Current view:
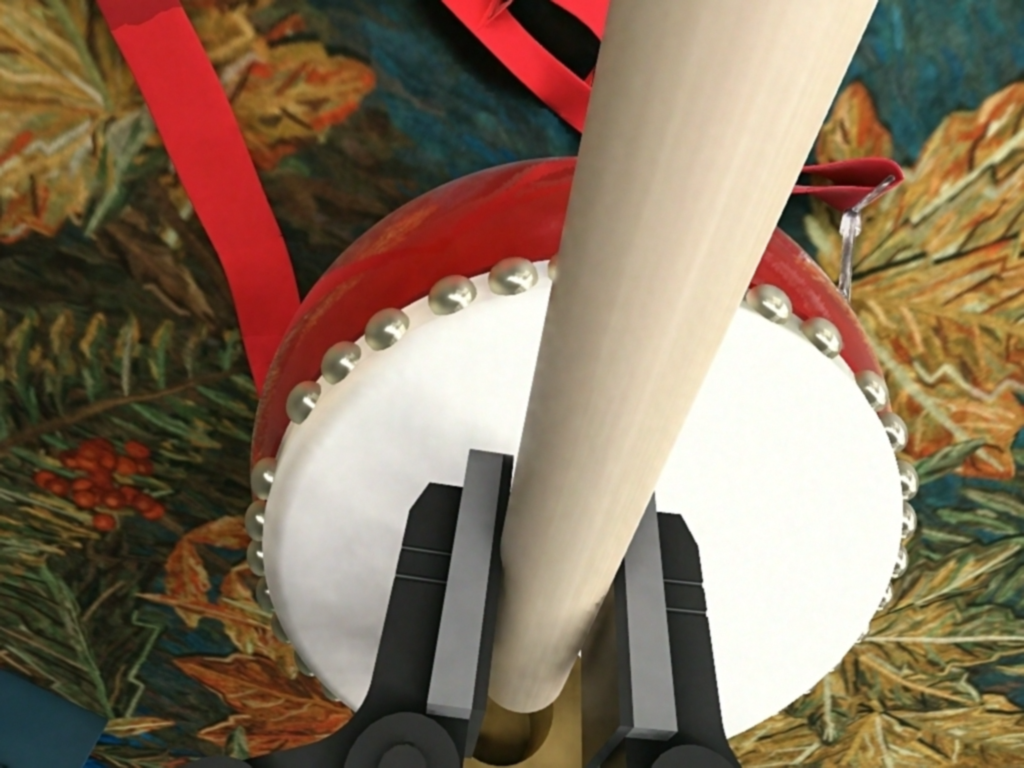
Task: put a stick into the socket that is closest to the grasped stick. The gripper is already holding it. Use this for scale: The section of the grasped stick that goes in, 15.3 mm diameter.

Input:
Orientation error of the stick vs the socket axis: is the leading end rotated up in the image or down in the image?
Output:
Down

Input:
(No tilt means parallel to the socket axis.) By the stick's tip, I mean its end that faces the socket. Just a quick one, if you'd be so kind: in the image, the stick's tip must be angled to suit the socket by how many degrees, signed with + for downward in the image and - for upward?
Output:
-8°

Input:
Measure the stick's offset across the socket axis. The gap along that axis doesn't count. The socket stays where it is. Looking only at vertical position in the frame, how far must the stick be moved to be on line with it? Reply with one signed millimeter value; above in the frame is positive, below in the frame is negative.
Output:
-4 mm

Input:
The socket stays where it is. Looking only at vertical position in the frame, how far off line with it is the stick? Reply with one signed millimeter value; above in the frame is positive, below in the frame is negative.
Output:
+4 mm

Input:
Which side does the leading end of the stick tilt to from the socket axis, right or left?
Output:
Right

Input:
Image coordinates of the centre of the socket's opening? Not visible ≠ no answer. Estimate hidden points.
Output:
(500, 703)

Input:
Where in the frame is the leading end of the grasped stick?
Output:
(520, 669)

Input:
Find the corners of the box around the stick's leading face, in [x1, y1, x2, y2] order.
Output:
[476, 627, 564, 716]

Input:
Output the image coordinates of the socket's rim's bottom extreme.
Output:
(499, 766)

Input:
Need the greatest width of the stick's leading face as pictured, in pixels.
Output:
91 px

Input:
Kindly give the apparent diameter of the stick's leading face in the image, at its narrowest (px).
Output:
85 px

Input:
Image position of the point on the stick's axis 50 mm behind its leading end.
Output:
(578, 489)

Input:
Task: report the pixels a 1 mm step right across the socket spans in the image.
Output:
5.7

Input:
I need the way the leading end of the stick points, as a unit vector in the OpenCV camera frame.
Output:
[-0.13, 0.72, 0.69]

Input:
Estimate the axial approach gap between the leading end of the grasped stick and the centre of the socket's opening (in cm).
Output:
0.7 cm

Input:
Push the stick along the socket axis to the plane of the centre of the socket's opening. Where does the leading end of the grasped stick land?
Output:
(511, 680)

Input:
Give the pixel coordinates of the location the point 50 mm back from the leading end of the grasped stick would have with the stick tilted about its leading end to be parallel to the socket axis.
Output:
(622, 545)
